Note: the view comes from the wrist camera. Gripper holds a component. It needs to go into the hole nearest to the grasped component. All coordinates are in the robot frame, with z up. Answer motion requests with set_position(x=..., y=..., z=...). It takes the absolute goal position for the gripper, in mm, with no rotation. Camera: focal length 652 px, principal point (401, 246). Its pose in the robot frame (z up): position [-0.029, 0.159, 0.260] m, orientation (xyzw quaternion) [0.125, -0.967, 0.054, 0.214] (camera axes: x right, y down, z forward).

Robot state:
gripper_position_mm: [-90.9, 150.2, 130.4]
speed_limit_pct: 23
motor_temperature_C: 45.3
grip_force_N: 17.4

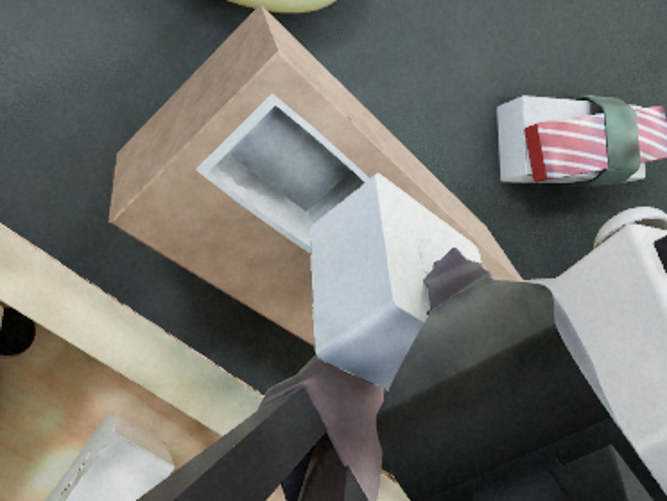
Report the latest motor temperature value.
45.3 C

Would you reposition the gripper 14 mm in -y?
set_position(x=-90.9, y=136.2, z=130.4)

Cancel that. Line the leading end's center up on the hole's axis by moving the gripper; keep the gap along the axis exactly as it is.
set_position(x=-73.3, y=157.4, z=126.7)
